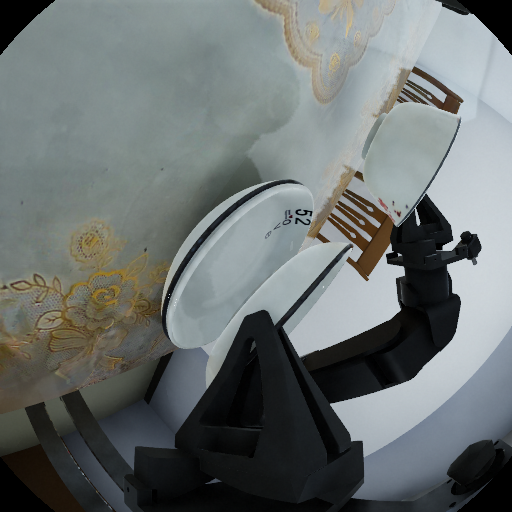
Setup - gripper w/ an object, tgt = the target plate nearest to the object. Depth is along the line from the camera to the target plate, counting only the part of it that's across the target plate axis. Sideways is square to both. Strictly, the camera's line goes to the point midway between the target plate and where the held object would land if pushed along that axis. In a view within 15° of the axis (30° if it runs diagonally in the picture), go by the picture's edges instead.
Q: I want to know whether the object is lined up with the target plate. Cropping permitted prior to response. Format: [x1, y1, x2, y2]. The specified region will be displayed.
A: [120, 120, 410, 410]
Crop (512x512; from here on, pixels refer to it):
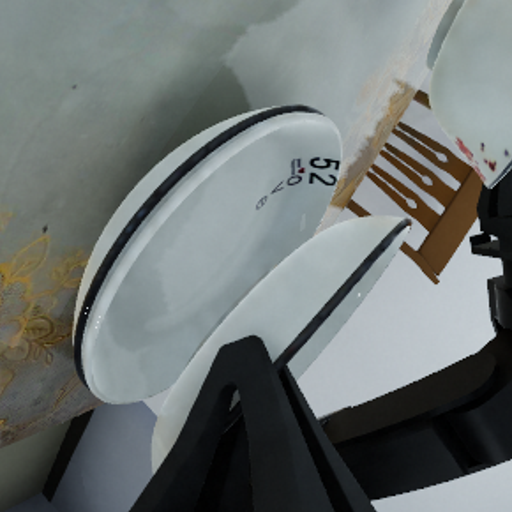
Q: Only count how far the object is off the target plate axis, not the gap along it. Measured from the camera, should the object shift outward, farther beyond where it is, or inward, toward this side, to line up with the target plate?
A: Inward
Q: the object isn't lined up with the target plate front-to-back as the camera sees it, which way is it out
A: back, away from the camera
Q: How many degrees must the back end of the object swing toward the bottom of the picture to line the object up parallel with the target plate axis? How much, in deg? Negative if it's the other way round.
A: 0
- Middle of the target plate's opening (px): (236, 276)
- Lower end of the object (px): (246, 325)
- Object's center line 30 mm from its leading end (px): (290, 363)
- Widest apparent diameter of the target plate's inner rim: 349 px
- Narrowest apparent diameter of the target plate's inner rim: 127 px
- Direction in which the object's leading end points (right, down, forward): [-0.72, -0.59, 0.36]
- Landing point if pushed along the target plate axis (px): (221, 302)
